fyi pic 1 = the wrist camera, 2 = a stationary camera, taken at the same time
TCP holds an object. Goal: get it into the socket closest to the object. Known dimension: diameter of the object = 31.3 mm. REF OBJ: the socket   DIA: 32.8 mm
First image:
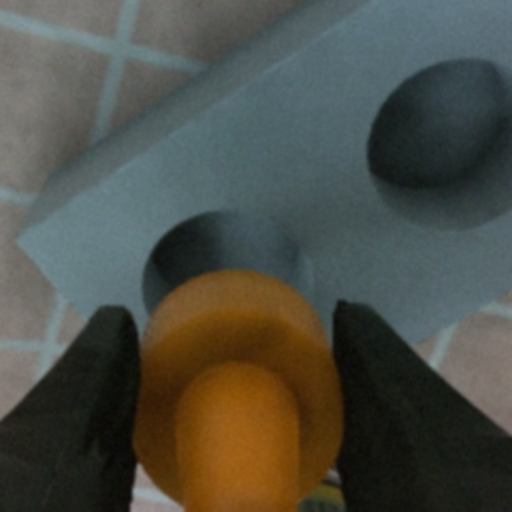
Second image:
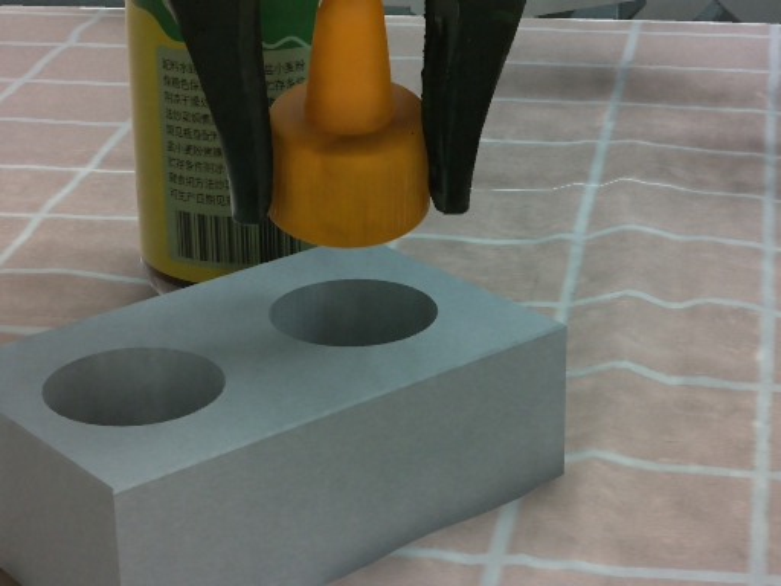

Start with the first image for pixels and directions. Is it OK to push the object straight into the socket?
Not yet. Tilt the object's tail end 13° away from the camera, pivoting on its leading end. Move the object 0.6 mm towards the camera. Then slide it straight in.
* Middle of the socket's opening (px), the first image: x=227, y=288
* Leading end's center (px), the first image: x=234, y=363
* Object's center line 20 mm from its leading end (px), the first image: x=238, y=423
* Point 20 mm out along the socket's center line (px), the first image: x=230, y=351
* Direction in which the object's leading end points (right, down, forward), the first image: [0.00, -0.08, 1.00]
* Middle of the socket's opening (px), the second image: x=353, y=311
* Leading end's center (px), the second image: x=347, y=202
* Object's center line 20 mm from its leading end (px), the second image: x=347, y=111
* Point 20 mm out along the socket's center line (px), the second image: x=350, y=214
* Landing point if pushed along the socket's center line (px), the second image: x=350, y=310
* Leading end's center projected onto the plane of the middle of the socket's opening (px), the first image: x=230, y=291
